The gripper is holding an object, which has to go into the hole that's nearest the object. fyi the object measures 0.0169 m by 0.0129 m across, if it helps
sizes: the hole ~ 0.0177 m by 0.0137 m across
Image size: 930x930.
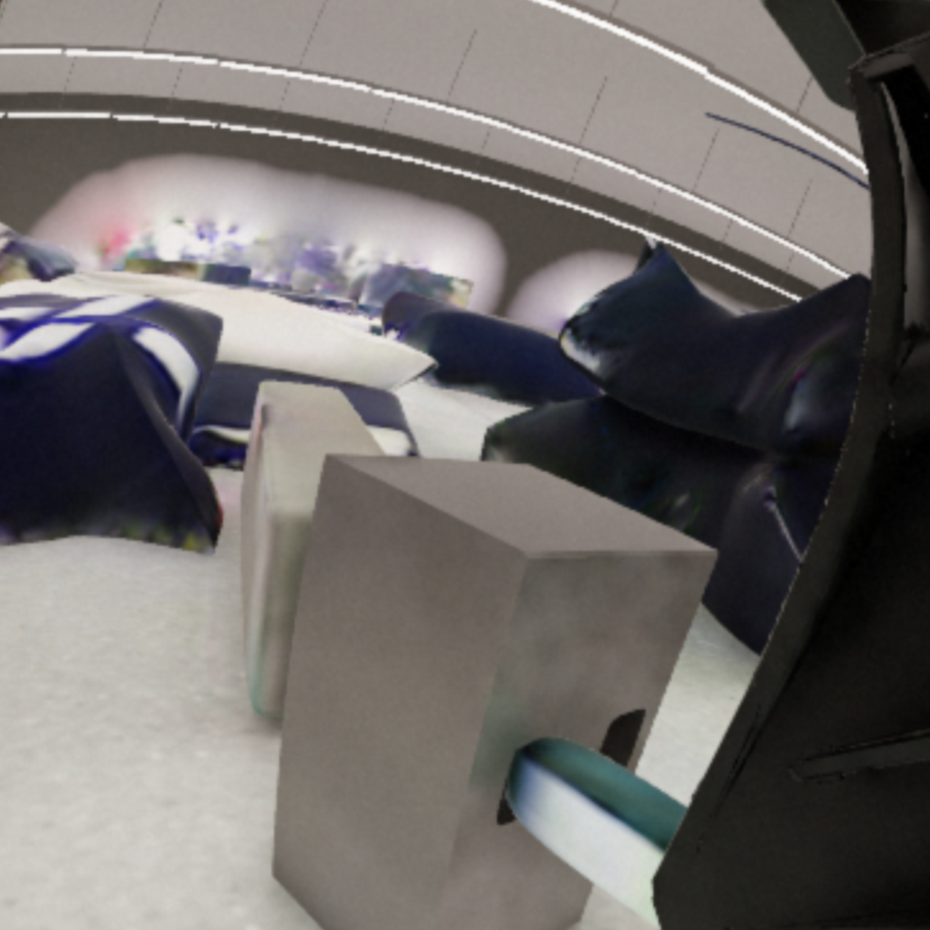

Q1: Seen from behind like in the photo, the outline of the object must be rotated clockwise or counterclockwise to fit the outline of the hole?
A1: clockwise

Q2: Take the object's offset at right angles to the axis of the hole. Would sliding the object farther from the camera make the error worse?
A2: No

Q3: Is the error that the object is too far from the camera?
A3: No

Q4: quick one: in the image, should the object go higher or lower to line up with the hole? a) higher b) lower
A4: b

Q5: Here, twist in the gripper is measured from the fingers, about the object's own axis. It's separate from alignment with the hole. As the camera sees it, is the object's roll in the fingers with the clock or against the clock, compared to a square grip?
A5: against the clock

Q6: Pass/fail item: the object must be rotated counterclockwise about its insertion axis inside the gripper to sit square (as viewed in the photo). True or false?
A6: False
